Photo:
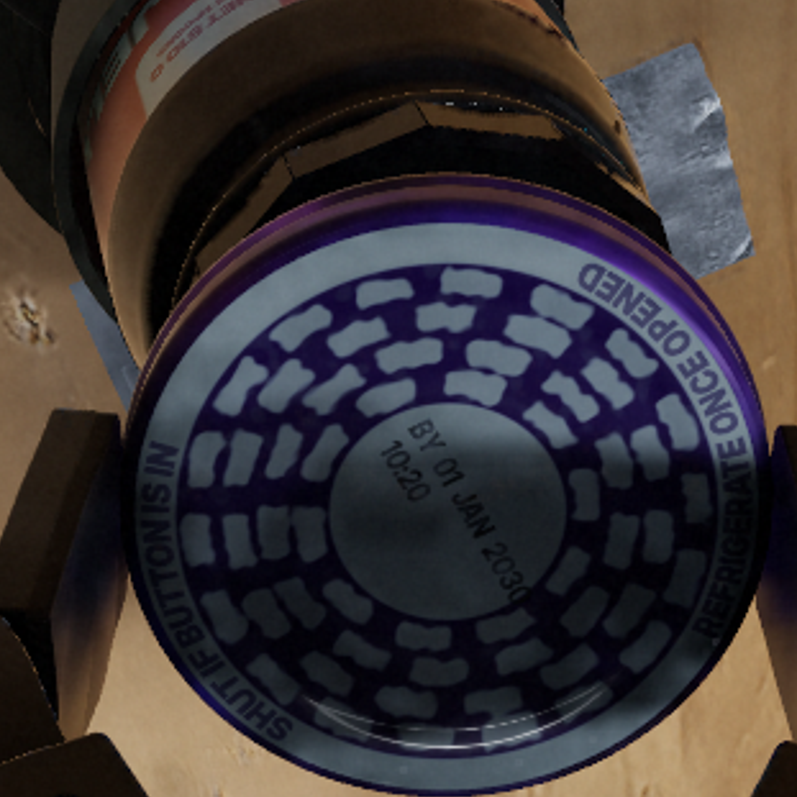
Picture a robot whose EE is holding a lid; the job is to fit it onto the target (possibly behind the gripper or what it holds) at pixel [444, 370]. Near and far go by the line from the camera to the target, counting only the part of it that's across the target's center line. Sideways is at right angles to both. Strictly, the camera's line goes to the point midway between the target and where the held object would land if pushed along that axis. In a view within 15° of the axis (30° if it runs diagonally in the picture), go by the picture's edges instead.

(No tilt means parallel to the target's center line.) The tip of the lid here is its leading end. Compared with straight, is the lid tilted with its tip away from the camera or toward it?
It's tilted with its tip away from the camera.

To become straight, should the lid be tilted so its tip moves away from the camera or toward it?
It should be tilted so its tip moves toward the camera.

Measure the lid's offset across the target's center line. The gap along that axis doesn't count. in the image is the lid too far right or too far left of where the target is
too far left

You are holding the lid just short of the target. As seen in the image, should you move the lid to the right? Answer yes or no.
Yes

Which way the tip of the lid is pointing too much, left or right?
It points too much to the right.
